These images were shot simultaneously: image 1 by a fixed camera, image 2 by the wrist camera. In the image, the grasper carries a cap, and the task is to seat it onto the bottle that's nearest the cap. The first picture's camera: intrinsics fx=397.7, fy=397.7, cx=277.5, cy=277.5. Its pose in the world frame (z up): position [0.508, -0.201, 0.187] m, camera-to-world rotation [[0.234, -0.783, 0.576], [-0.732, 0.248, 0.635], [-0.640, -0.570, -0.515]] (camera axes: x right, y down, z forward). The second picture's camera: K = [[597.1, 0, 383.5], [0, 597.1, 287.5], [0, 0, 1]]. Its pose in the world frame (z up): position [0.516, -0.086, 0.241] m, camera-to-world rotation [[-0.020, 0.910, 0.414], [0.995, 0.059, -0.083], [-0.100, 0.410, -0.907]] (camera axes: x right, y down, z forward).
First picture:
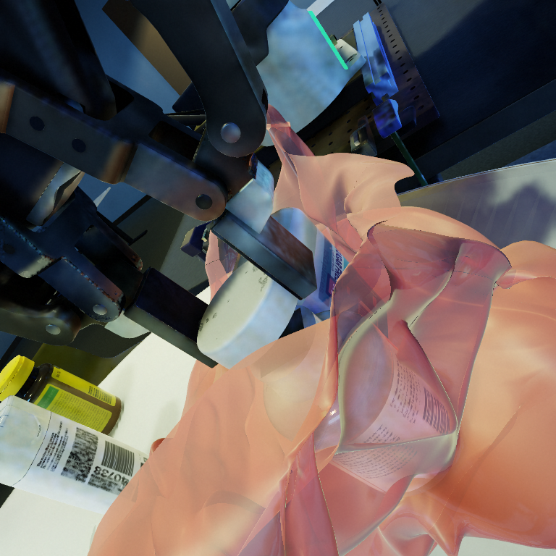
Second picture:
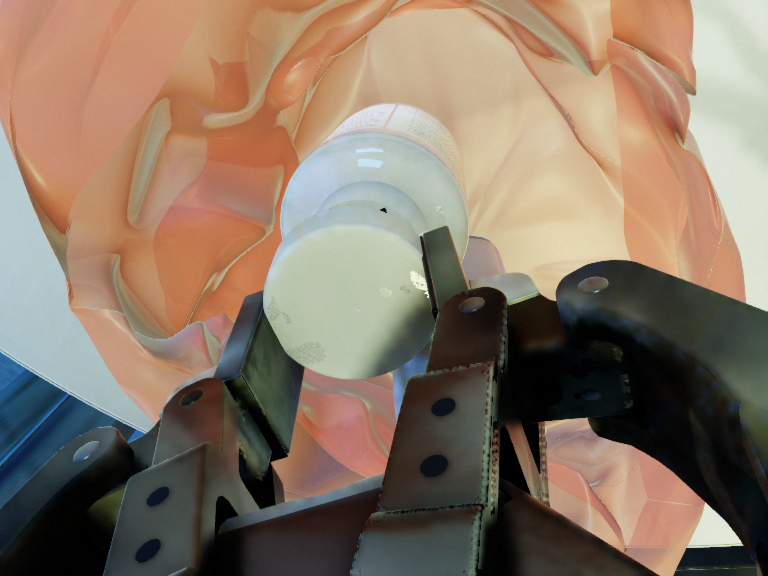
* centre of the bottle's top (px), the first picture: (281, 341)
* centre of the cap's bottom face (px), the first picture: (258, 318)
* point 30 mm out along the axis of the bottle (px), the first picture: (221, 296)
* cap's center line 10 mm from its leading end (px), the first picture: (236, 302)
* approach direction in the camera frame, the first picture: [0.64, 0.57, 0.52]
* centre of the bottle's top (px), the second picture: (363, 258)
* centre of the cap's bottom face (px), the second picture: (353, 285)
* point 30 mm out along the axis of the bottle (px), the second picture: (344, 309)
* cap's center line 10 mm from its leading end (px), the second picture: (352, 305)
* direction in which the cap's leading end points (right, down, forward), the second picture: [-0.02, -0.45, 0.89]
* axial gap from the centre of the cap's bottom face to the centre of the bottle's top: 13.7 mm
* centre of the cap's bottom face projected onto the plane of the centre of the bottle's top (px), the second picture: (361, 263)
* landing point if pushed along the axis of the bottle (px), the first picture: (283, 337)
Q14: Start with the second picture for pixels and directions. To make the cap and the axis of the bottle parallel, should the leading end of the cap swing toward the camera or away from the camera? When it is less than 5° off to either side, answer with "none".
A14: none
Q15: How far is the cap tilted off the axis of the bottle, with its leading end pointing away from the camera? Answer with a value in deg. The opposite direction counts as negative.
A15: 0
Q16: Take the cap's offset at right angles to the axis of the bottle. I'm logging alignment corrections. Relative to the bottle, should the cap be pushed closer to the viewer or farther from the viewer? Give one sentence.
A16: It should be pushed closer to the viewer.
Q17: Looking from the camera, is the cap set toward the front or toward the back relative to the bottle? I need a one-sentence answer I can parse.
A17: It is set toward the back.
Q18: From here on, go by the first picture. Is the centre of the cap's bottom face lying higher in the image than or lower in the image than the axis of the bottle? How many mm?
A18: higher, 1.6 mm
